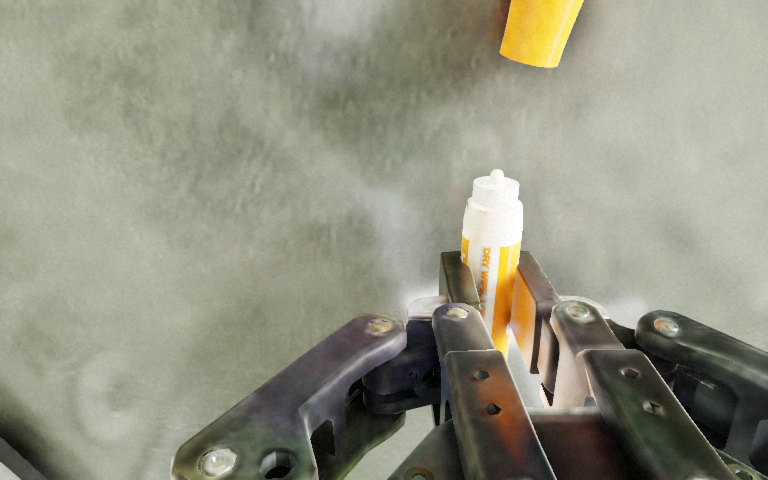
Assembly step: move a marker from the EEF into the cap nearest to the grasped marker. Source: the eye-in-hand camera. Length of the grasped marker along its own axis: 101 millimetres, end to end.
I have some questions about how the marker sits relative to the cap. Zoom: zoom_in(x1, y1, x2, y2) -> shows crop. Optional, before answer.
zoom_in(360, 20, 700, 360)
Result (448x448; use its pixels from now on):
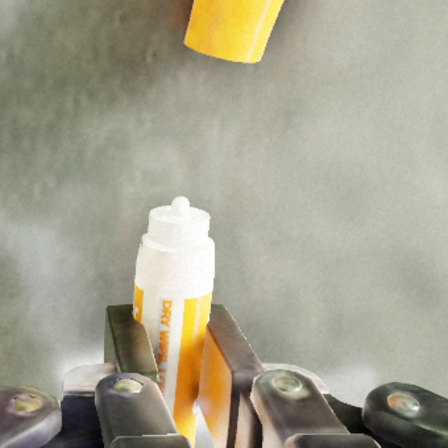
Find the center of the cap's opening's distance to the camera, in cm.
15.1 cm
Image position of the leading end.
(181, 196)
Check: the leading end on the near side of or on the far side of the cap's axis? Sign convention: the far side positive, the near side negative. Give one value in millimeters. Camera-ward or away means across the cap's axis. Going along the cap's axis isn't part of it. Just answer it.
-7.3
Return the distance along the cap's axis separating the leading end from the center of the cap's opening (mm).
29.1
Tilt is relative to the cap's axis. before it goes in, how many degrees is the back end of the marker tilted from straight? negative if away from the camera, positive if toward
+5°
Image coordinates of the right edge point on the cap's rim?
(257, 58)
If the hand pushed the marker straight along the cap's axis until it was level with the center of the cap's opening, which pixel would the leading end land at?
(223, 58)
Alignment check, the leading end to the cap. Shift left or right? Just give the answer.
Left
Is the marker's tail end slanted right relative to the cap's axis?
Yes
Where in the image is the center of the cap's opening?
(222, 50)
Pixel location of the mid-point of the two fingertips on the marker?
(160, 340)
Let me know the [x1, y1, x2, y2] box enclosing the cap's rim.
[187, 40, 256, 61]
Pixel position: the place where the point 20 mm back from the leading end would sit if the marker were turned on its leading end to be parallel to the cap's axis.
(156, 276)
